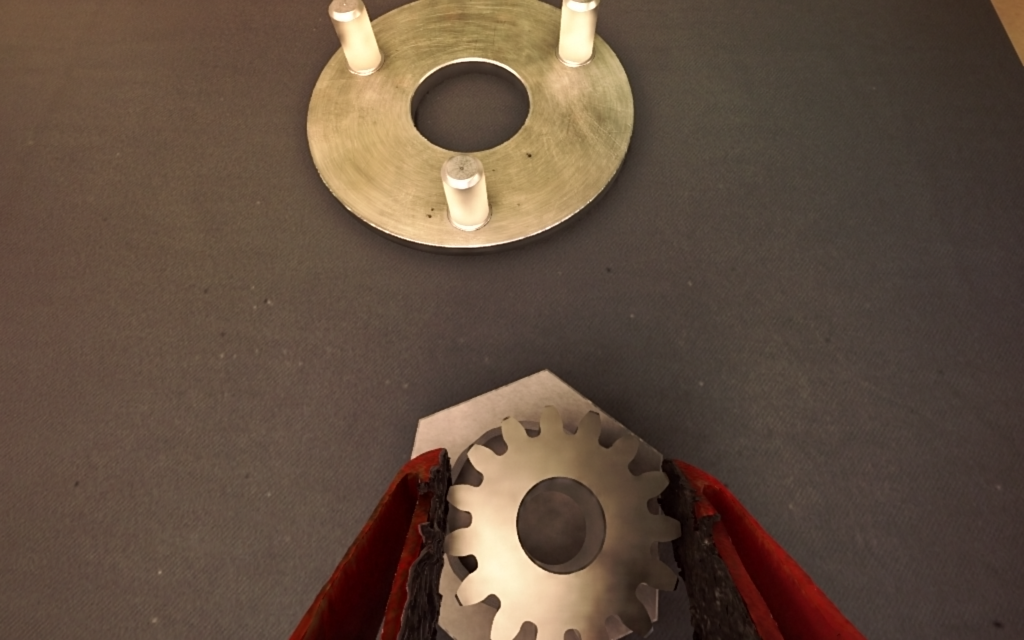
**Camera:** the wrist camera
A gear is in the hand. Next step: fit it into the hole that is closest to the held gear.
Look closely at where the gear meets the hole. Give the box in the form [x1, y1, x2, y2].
[360, 220, 780, 640]
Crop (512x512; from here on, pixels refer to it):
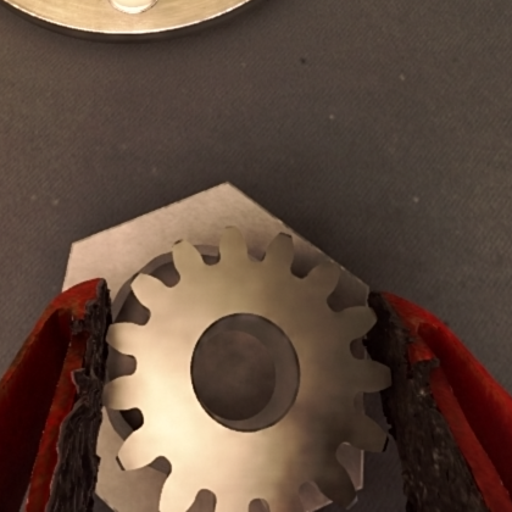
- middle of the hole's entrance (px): (206, 356)
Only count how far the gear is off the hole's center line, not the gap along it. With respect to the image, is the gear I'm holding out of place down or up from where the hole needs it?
down
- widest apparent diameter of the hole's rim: 239 px
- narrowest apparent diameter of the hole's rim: 220 px
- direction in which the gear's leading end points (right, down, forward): [0.02, 0.42, 0.91]
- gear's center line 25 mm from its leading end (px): (244, 370)
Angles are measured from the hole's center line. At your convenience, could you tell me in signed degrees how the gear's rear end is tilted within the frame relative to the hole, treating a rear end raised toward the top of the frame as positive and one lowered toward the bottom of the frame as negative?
+4.2°
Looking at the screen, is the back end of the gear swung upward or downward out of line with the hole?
upward
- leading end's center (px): (234, 374)
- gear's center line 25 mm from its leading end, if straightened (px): (244, 384)
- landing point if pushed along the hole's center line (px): (232, 372)
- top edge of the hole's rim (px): (205, 244)
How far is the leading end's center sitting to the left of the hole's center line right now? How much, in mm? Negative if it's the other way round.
-4.9
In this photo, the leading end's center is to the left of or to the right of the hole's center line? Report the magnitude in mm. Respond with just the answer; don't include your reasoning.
right, 4.9 mm
